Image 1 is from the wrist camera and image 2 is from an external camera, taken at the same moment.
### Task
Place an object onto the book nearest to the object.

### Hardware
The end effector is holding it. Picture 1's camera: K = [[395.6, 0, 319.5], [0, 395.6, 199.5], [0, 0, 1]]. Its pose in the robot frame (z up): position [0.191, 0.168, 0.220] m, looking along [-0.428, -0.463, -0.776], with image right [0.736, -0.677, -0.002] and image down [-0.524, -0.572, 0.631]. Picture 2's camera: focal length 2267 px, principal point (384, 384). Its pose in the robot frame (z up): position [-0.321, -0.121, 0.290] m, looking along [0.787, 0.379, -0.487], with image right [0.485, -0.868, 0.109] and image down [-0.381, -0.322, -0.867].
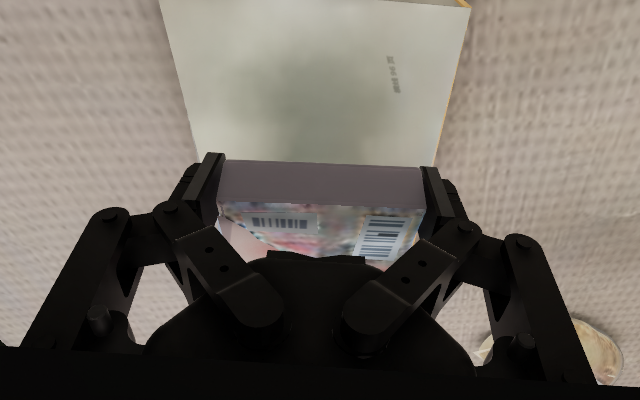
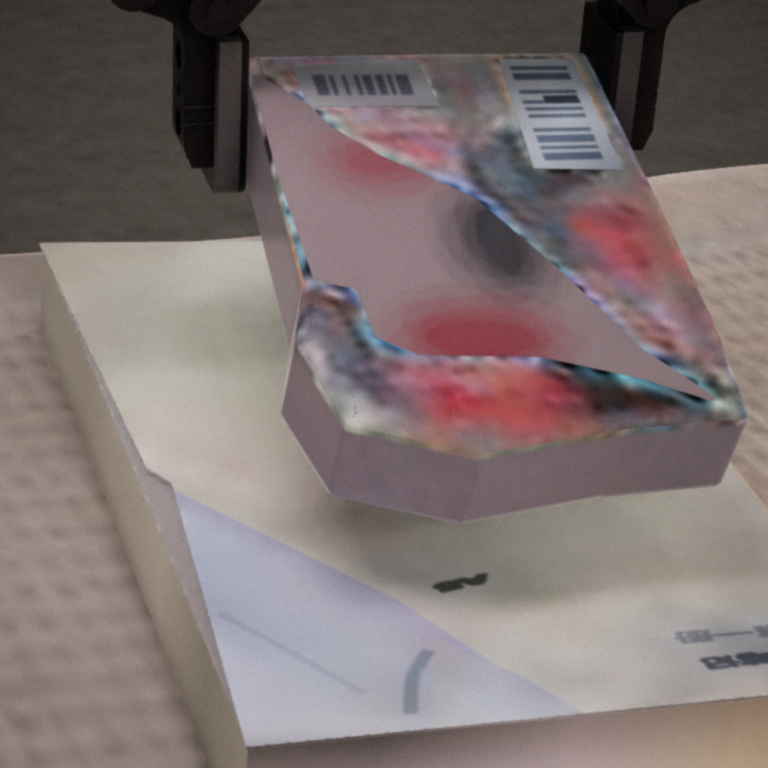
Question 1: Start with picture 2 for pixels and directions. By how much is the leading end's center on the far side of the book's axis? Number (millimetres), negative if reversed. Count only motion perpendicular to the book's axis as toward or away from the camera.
-8.5
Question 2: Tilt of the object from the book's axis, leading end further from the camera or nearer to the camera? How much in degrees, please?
further, 16°
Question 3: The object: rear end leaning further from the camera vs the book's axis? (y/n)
no
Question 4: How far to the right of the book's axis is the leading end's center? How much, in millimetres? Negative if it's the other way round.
3.3
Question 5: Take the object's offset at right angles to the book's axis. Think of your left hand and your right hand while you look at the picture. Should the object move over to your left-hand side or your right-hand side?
It should move over to the left-hand side.
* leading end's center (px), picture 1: (312, 231)
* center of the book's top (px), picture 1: (313, 178)
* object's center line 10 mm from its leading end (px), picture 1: (311, 248)
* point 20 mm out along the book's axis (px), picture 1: (313, 199)
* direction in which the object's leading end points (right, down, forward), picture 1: [0.03, -0.83, 0.56]
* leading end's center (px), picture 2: (454, 311)
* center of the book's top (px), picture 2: (421, 434)
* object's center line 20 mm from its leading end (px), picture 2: (472, 244)
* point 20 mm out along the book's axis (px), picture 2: (432, 359)
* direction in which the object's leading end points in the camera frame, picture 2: [-0.17, 0.69, 0.71]
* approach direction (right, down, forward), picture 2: [-0.11, 0.87, 0.49]
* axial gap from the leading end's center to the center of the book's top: 37.3 mm
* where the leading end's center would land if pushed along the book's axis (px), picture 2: (433, 455)
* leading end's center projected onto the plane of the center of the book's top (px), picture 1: (313, 190)
